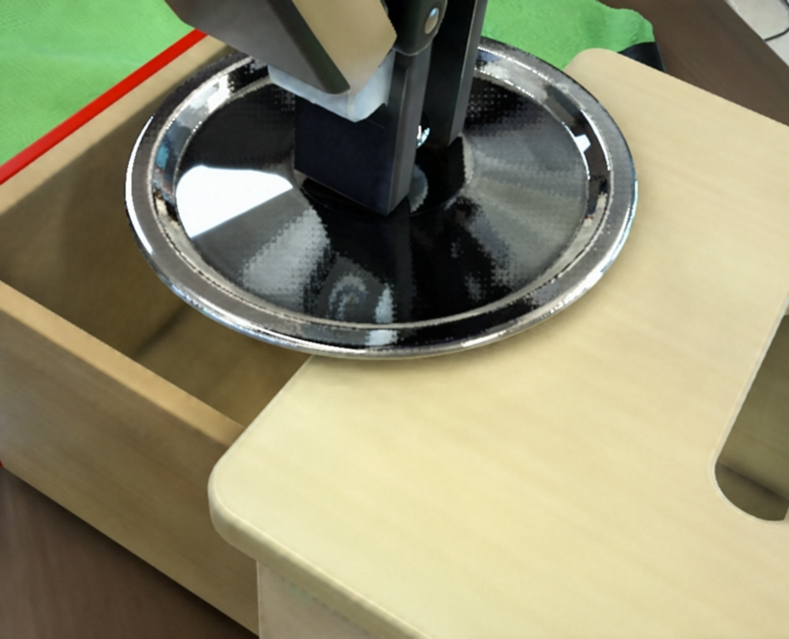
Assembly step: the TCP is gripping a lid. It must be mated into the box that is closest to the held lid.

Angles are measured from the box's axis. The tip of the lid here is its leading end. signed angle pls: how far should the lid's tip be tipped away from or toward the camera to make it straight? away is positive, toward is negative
+3°
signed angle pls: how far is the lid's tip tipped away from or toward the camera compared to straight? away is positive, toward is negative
-3°
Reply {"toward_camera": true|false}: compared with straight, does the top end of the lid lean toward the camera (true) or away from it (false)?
{"toward_camera": false}
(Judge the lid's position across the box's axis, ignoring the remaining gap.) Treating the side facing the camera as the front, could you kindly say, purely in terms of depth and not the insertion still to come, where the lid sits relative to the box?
In front of it
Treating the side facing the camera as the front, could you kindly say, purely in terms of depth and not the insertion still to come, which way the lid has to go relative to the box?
Toward the back
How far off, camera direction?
2 mm too close to the camera.
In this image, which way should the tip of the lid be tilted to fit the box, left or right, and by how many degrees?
Left, 6 degrees
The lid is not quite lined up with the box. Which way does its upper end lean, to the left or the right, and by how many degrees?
To the left, 6°
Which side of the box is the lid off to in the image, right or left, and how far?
Right, 9 mm
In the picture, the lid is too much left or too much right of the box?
Too much right
